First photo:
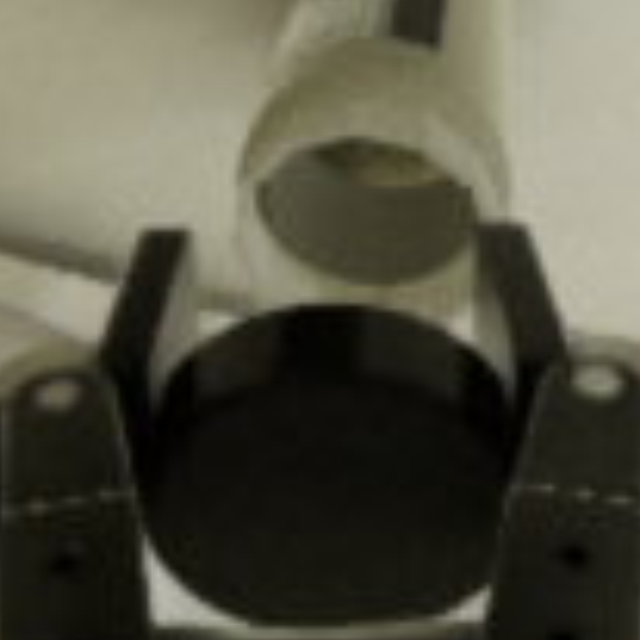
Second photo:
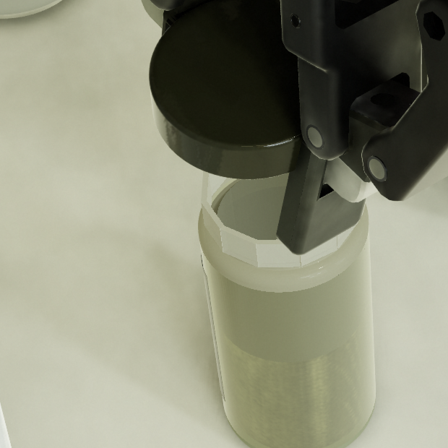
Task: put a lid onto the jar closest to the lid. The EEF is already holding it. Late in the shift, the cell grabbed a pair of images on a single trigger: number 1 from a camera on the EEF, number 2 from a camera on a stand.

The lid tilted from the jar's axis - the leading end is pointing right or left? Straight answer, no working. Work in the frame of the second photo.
left
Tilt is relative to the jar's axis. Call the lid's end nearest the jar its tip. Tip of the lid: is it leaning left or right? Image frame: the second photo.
Left.
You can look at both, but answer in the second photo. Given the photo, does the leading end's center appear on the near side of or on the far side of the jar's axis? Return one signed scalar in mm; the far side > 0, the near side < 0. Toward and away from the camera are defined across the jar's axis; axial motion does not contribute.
-3.2
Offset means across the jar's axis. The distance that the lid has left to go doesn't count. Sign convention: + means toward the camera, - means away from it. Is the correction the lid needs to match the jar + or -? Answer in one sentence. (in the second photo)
The correction is -.
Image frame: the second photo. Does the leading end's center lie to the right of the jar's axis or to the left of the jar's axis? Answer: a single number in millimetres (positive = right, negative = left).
-4.9
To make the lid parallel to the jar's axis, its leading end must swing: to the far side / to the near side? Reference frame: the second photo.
near side
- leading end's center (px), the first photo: [334, 440]
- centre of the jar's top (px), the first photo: [364, 243]
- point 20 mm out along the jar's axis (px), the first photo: [347, 335]
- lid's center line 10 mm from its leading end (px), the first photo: [334, 508]
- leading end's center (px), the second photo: [250, 101]
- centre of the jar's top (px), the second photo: [279, 184]
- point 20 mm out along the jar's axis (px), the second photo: [274, 127]
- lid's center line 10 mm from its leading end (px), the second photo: [248, 73]
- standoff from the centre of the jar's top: 32.4 mm
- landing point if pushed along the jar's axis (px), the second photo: [260, 196]
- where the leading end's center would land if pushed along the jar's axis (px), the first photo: [363, 276]
